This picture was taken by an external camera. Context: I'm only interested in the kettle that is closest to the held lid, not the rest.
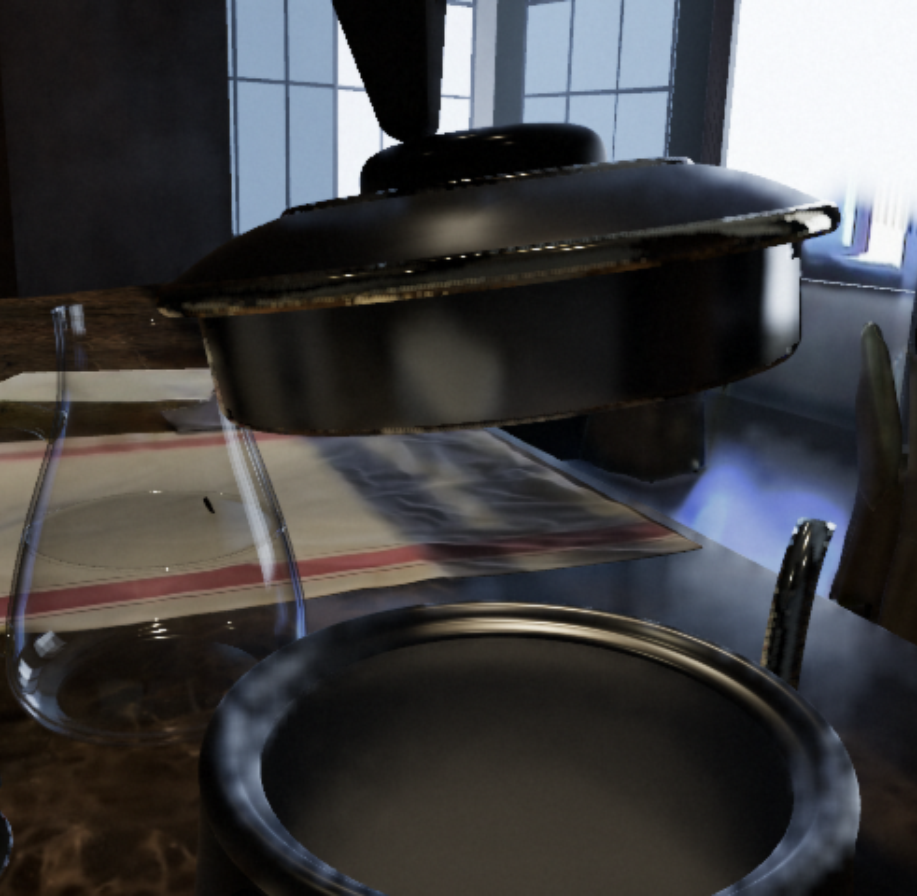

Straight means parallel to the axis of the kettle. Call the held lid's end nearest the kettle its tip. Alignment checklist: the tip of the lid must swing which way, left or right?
left
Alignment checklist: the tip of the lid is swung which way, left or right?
right
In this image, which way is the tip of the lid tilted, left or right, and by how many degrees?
Right, 9 degrees
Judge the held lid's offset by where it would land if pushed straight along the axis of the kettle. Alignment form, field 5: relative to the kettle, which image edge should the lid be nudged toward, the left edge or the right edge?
Right edge
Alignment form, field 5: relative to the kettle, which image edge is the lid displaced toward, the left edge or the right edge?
Left edge
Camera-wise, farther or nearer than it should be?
Nearer
